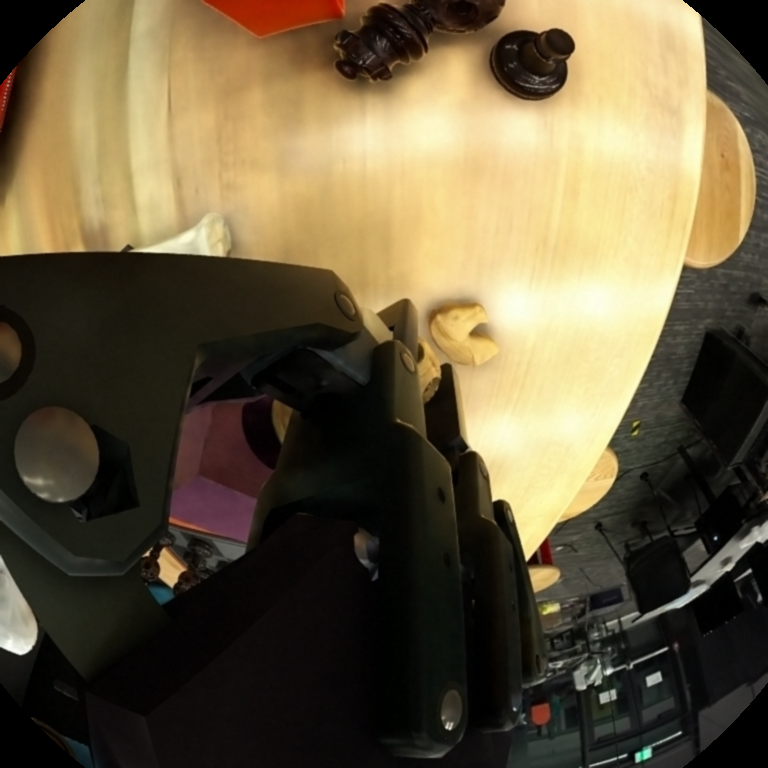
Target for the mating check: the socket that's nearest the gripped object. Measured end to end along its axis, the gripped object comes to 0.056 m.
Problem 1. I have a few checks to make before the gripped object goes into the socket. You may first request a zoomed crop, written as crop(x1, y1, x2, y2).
crop(180, 280, 460, 560)
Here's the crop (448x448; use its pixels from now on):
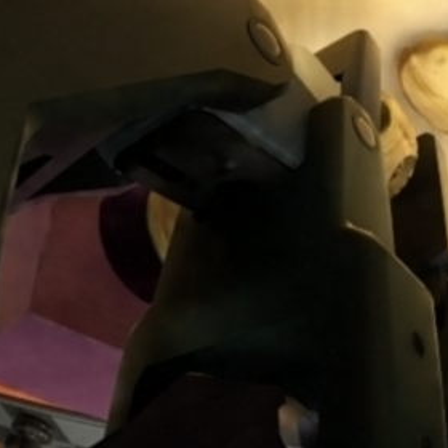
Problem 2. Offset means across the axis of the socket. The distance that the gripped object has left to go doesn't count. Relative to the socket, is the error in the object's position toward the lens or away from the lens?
Away from the lens
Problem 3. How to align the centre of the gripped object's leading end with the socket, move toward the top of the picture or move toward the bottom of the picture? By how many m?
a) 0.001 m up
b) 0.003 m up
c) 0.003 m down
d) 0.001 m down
b
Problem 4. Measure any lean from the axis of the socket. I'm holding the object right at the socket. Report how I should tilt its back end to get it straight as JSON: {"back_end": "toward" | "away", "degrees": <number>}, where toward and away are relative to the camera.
{"back_end": "toward", "degrees": 4}
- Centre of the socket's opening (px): (160, 240)
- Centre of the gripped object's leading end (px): (191, 239)
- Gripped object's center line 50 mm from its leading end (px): (378, 133)
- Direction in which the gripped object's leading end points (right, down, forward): [-0.83, 0.47, 0.31]
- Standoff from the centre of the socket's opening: 0.004 m
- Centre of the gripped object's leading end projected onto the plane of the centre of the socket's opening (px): (180, 245)
